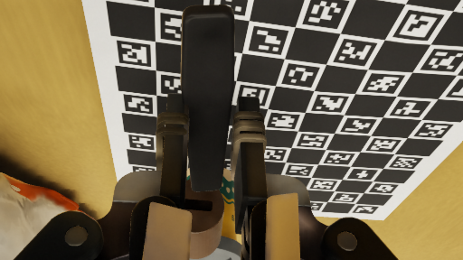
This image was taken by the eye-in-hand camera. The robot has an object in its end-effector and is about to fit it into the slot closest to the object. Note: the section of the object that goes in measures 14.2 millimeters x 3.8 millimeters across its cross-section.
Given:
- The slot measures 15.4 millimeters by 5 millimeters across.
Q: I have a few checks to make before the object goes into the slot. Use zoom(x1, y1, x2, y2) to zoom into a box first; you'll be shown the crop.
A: zoom(180, 130, 280, 230)
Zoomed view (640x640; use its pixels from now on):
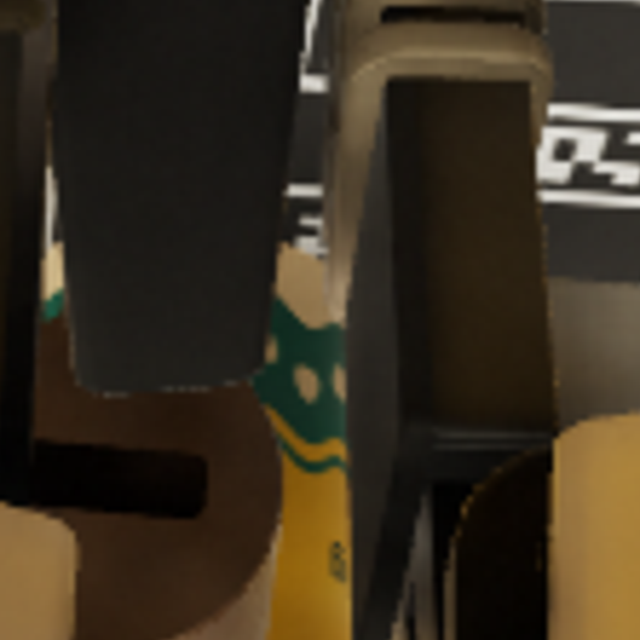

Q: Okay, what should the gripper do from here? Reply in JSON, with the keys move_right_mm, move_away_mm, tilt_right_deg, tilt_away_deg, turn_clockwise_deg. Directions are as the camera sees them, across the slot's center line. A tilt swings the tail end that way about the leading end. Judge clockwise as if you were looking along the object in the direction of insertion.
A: {"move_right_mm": -4.9, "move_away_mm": -0.6, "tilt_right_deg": 0, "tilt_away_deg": 0, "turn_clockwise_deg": 12}
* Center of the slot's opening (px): [98, 478]
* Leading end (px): [171, 370]
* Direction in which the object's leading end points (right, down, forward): [-0.05, 0.52, 0.86]
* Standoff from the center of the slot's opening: 17.4 mm
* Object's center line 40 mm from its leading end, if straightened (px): [182, 74]
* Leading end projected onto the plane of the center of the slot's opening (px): [167, 470]
